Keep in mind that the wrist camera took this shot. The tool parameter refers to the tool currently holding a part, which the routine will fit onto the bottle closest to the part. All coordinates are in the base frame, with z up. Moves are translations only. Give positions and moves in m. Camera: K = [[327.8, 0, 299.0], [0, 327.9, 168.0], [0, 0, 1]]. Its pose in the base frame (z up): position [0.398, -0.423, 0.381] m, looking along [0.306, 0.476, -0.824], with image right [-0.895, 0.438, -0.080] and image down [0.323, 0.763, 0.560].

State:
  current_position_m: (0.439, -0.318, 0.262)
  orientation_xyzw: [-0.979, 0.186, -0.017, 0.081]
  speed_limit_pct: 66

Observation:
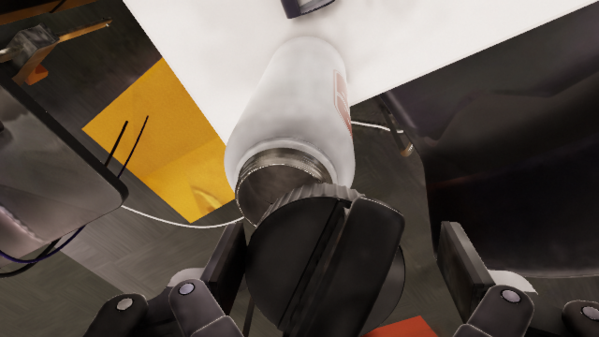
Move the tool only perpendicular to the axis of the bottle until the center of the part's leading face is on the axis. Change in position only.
(0.025, -0.007, 0.000)
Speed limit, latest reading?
66%
